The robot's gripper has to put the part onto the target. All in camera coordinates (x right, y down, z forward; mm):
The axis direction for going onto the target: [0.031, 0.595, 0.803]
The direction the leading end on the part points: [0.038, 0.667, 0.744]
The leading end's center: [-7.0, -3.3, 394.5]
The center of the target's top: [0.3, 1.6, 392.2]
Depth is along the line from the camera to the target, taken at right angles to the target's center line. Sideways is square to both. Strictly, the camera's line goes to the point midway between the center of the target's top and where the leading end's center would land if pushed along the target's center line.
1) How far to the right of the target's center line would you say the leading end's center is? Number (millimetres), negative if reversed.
-6.9
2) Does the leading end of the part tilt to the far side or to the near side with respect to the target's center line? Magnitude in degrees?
near side, 5°
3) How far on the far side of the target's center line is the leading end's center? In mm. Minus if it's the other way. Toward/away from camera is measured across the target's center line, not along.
5.7
